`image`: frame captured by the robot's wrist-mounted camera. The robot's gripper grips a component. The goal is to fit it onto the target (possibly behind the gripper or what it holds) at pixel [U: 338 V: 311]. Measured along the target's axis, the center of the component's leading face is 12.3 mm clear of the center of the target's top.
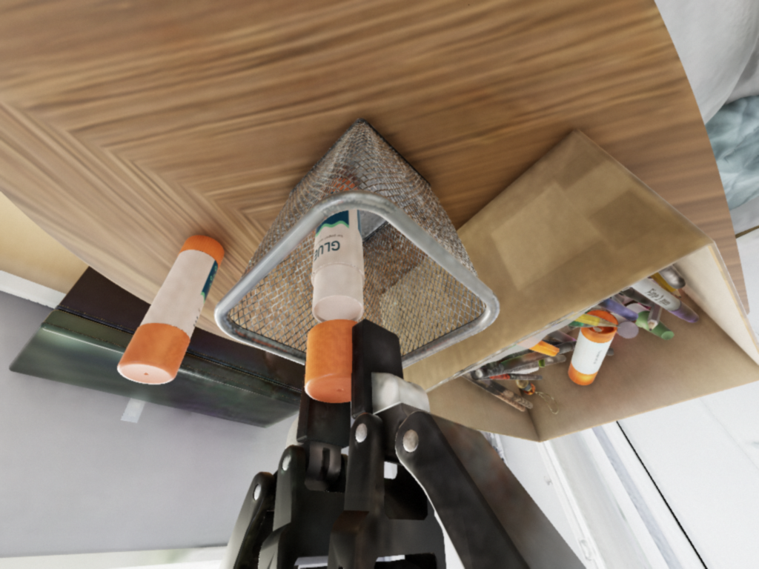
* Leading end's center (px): (339, 337)
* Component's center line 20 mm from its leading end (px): (339, 379)
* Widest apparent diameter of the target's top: 52 px
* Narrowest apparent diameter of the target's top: 31 px
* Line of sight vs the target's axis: 53 deg
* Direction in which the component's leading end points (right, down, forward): [-0.09, -0.74, 0.66]
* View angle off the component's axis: 58 deg
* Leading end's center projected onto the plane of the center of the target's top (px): (339, 314)

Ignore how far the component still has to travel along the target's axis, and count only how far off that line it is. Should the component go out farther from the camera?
No

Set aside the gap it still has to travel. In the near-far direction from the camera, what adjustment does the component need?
Move it nearer the camera.
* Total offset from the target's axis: 2 mm
